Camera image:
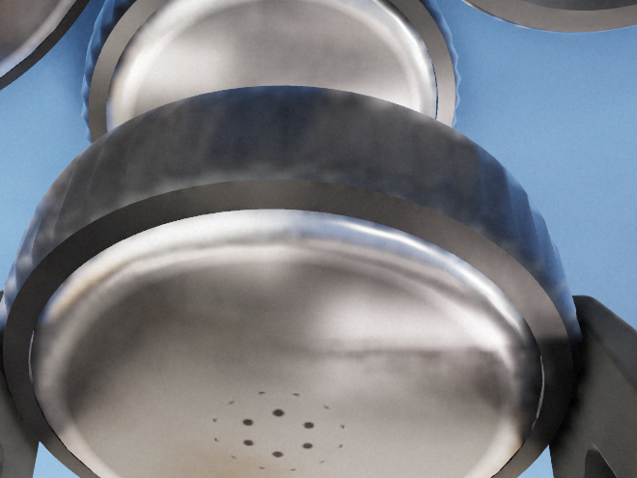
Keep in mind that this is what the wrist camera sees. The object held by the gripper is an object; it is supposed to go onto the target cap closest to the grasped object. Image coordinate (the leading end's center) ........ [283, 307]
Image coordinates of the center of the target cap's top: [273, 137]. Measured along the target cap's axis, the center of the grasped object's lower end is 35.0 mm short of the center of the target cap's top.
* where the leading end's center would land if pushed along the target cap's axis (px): [262, 135]
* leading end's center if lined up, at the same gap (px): [297, 310]
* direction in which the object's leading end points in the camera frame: [0.08, -0.63, 0.77]
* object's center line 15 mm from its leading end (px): [278, 422]
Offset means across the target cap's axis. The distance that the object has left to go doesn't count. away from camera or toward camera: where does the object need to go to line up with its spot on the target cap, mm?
away from camera, 0.6 mm
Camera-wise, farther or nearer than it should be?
Nearer
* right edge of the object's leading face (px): [554, 297]
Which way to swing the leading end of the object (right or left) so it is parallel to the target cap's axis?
left
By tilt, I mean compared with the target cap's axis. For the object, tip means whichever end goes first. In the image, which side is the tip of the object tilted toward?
Right
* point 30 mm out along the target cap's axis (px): [293, 279]
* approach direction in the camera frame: [-0.03, -0.62, 0.78]
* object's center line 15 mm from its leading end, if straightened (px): [296, 420]
